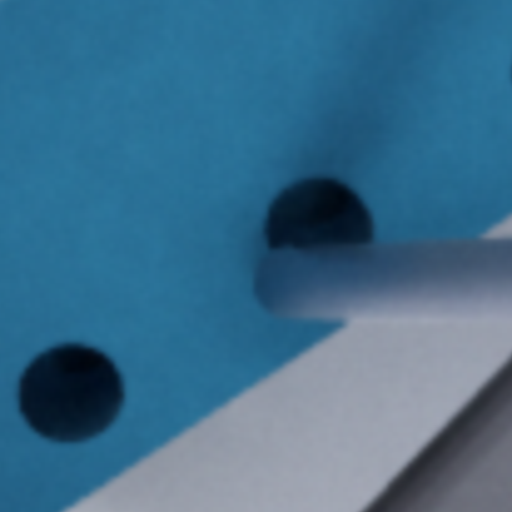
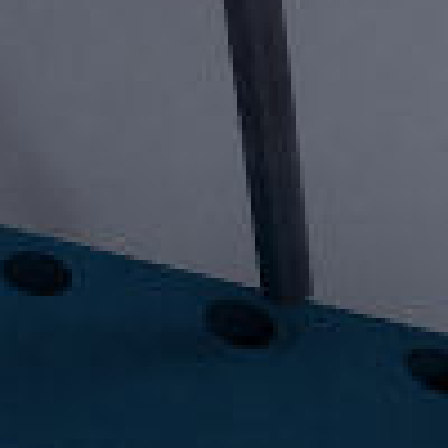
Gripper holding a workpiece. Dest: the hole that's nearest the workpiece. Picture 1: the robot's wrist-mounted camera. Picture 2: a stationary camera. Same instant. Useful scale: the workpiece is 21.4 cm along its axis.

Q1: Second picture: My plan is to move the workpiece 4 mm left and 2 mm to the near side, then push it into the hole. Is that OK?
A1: Not yet. Swing the workpiece's back end 20 degrees right and 8 degrees to the far side, pivoting on its leading end. Then make that move, and guide it straight in.
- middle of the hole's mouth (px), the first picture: (320, 230)
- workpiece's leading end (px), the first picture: (288, 283)
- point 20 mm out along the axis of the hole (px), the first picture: (337, 289)
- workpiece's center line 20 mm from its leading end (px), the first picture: (368, 274)
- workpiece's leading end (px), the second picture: (287, 291)
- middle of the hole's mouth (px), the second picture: (240, 323)
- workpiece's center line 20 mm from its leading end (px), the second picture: (270, 145)
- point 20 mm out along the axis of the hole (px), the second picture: (286, 179)
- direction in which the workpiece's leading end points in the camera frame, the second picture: [0.13, 0.79, 0.60]
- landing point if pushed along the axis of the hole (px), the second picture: (275, 326)
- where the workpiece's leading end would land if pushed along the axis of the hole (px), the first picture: (284, 268)
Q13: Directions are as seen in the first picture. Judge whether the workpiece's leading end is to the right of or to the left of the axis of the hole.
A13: left
